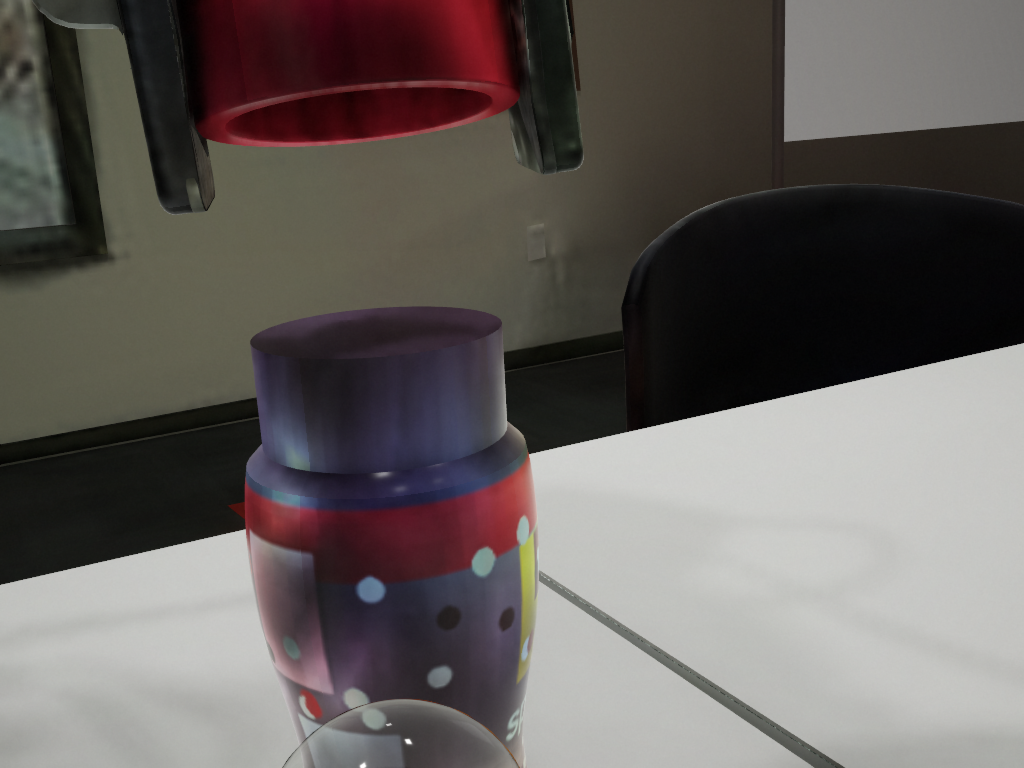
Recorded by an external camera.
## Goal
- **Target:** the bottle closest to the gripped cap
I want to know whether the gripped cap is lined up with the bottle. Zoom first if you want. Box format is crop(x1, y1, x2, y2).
crop(90, 0, 670, 580)
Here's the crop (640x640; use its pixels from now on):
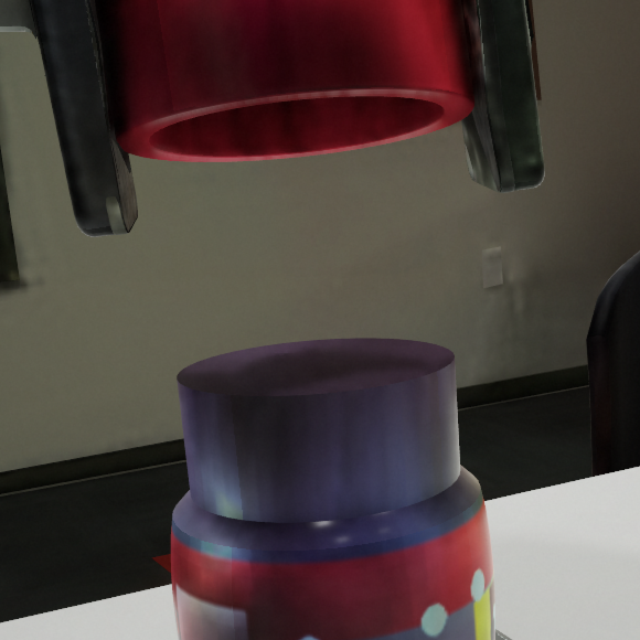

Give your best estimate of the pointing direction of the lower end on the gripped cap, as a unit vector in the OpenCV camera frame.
[0.13, 0.99, 0.08]

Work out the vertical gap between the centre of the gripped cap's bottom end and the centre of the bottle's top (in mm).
34.6 mm

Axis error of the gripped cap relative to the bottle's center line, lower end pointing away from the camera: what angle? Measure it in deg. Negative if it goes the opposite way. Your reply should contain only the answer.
-10

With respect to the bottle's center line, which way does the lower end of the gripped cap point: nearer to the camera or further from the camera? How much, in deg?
Nearer, 10°

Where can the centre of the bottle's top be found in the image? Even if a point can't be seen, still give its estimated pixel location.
[317, 364]

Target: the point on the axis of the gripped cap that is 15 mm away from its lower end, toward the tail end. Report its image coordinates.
[284, 24]

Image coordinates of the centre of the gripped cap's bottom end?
[299, 130]

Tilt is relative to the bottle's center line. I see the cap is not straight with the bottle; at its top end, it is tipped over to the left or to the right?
It is tipped to the left.

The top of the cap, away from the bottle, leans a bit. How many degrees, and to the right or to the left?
3° to the left

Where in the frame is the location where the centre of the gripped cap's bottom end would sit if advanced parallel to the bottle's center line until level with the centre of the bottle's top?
[319, 364]

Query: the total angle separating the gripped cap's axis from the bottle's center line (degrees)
11°
